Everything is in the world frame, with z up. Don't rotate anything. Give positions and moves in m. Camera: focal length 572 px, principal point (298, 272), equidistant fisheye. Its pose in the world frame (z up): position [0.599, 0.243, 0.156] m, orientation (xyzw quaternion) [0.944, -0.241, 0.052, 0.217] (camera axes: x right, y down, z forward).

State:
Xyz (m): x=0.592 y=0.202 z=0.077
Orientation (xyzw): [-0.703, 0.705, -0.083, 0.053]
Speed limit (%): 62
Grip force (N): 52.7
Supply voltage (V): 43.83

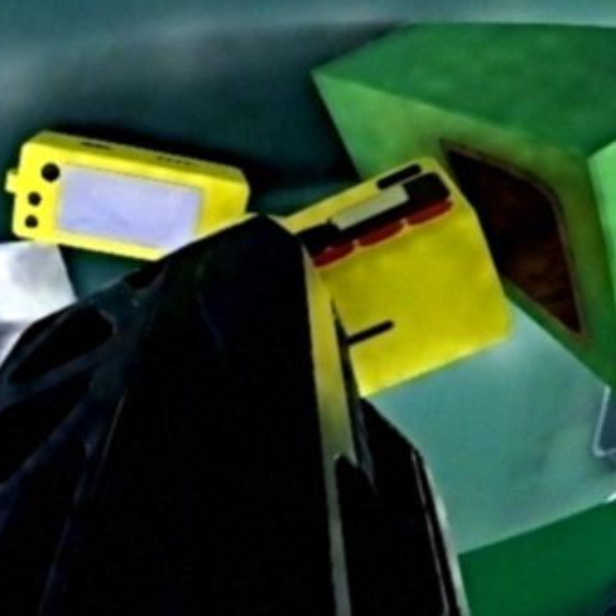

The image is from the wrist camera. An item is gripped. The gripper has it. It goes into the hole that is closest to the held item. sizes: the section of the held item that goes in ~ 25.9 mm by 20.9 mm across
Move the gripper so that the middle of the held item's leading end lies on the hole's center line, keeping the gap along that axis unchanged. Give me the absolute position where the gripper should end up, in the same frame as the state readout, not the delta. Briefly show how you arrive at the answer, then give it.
Now at x=0.592 y=0.202 z=0.077
Move by x=0.000 y=-0.002 z=0.001
x: 0.592 + 0.000 = 0.592
y: 0.202 - 0.002 = 0.200
z: 0.077 + 0.001 = 0.078
Final answer: x=0.592 y=0.200 z=0.078
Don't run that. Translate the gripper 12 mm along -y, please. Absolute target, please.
x=0.592 y=0.190 z=0.077
